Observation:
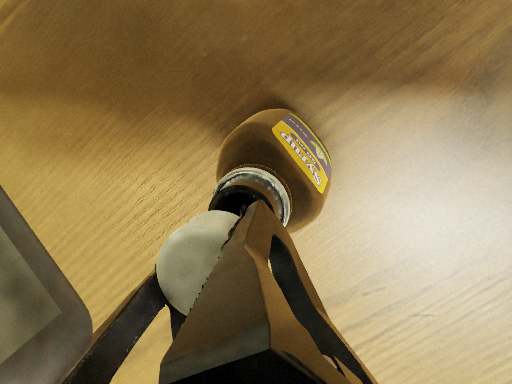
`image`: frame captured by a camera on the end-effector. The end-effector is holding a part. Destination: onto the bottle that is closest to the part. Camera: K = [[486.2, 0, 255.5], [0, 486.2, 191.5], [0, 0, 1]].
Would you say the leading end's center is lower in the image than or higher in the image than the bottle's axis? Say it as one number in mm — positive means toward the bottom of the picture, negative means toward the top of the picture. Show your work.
Leading end at (220, 256), bottle at (240, 219)
Gap along the axis ≈ 19.7 mm
Pushed straight on, it lands at (238, 232)
Its miss has a component of 13.1 px toward the bottom of the picture
Scale that way ≈ 2.7 px/mm
Offset = 13.1 / 2.7 = 4.9 mm
So: 4.9

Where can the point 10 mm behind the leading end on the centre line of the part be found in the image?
(208, 268)

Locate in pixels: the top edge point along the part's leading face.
(221, 210)

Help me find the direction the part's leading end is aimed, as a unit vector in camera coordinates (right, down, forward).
[0.29, -0.23, 0.93]

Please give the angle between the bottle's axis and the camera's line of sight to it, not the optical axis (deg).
26

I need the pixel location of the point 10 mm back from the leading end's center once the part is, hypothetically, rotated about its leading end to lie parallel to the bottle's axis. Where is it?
(210, 271)
